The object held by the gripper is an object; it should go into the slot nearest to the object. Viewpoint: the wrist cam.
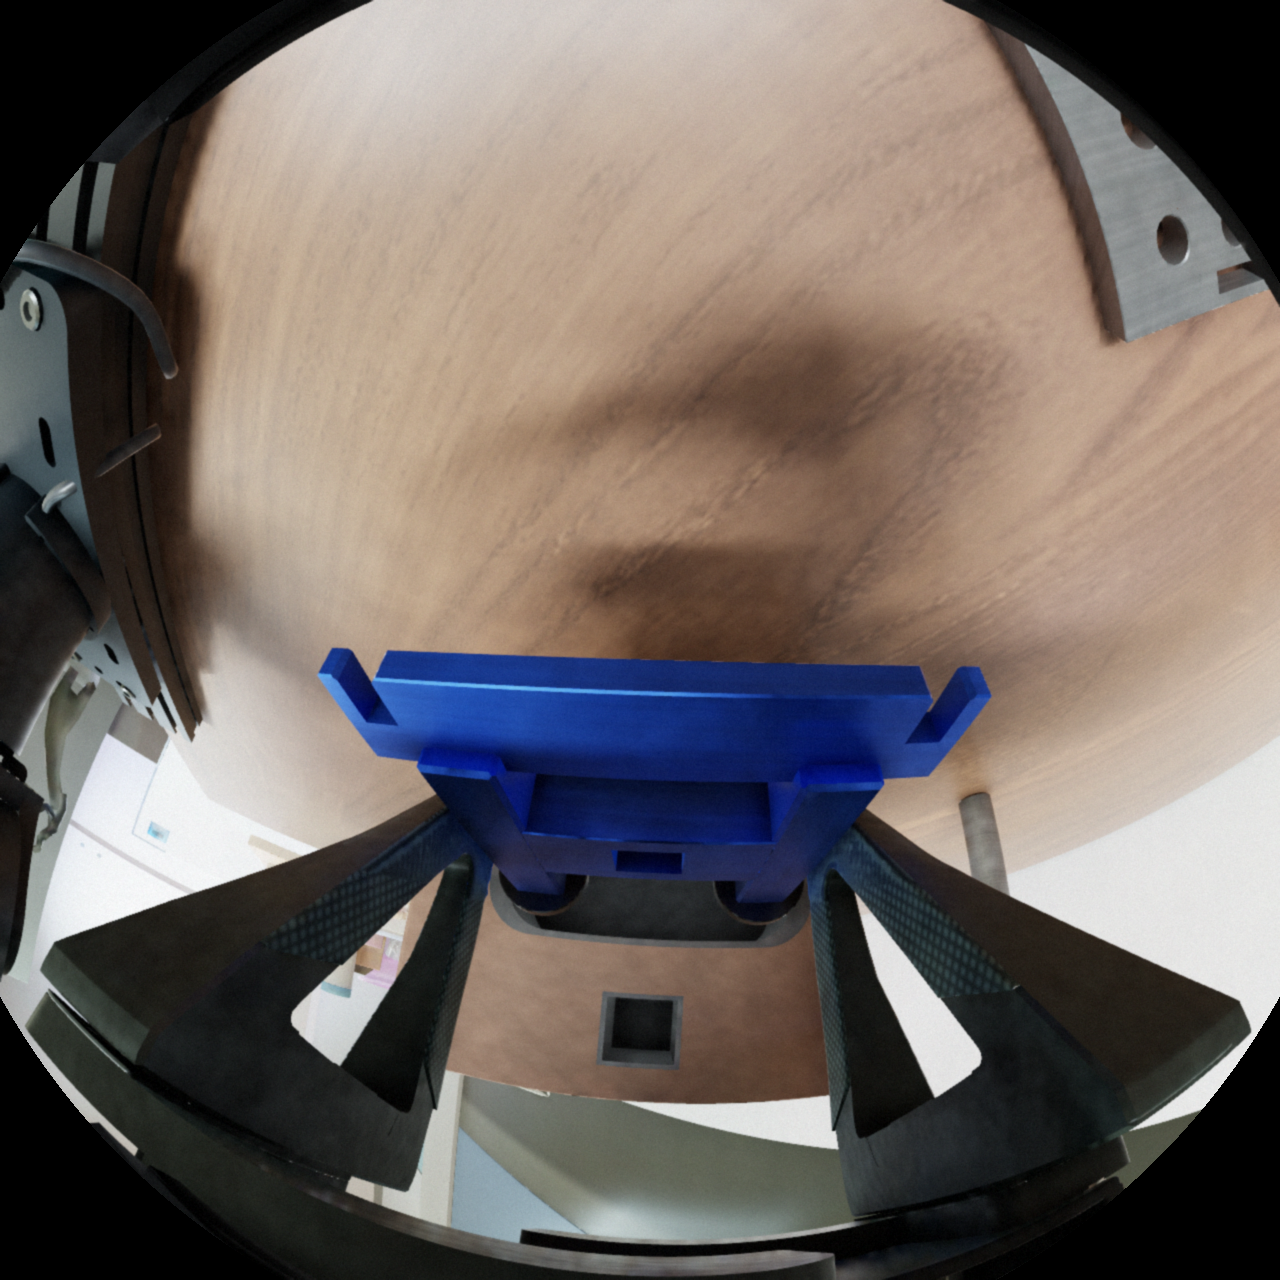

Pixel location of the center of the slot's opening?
(649, 894)

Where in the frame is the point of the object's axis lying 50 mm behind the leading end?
(649, 795)

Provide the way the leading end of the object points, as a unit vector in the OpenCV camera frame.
[0.02, 0.68, 0.73]

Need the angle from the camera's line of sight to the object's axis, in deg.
16 degrees

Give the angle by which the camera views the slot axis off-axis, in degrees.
11 degrees

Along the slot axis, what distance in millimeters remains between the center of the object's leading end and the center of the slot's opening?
Can't tell exactly from nearly end-on: probably 5 to 20 mm. A side view would help.

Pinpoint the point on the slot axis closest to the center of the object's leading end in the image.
(649, 884)

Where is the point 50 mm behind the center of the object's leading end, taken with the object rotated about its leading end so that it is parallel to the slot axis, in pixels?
(649, 814)

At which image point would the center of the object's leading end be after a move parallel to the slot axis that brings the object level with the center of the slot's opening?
(650, 892)

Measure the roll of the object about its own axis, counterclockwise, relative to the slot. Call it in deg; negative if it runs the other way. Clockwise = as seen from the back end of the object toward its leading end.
1

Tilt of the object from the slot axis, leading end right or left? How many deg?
0 degrees

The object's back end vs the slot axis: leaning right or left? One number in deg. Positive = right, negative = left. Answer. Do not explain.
0

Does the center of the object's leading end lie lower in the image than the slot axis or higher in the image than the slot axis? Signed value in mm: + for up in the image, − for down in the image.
0.6

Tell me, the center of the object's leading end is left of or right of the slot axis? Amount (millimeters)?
right, 0.3 mm

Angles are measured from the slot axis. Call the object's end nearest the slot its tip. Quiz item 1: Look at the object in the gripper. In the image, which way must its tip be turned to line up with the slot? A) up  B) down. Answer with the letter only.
A

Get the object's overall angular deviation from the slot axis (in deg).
4 degrees
